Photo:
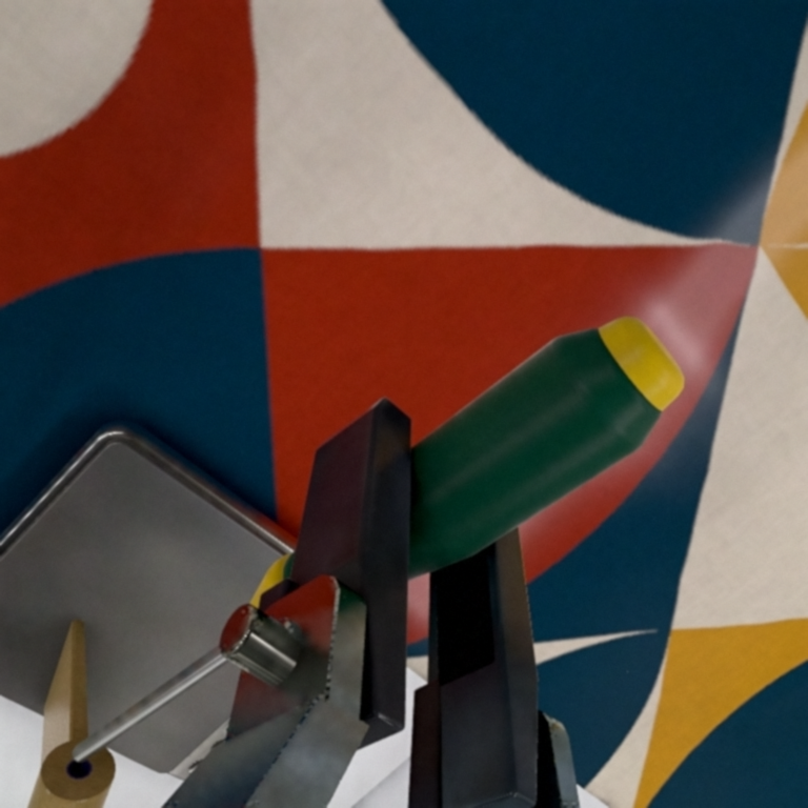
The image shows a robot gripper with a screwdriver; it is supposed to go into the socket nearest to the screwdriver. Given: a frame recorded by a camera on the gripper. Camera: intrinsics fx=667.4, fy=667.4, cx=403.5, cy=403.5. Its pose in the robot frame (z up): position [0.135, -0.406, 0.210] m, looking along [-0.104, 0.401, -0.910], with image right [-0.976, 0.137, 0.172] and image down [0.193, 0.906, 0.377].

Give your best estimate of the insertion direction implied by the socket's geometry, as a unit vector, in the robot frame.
[0.52, 0.85, 0.00]

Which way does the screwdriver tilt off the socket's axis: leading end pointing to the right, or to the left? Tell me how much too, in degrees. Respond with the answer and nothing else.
21° left

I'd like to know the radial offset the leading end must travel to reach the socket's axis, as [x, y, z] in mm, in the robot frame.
[-1.1, 0.7, -1.1]

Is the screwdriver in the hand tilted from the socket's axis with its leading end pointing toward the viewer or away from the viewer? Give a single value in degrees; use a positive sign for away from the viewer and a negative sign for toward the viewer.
16

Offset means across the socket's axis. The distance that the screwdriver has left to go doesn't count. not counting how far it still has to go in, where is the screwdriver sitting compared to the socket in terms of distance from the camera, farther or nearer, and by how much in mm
nearer, 1.1 mm

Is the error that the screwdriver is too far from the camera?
No

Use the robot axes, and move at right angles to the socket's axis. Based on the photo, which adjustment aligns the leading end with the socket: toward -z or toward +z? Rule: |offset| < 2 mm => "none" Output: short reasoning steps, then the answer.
Move to the right ≈ 1.2 mm, along [-0.85, 0.52, 0.03]
Move away from the viewer ≈ 1.1 mm, along [-0.03, 0.02, -1.00]
z: 1.2 × 0.03 + 1.1 × -1.0 = -1.1 mm
So: none

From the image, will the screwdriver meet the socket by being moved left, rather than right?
No

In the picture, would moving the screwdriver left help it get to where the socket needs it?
No
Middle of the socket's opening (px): [79, 768]
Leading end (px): [79, 754]
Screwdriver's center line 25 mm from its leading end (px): [133, 716]
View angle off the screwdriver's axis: 32°
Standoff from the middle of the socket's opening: 6.1 mm
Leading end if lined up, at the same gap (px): [85, 751]
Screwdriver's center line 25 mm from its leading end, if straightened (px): [105, 680]
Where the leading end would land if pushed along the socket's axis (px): [73, 771]
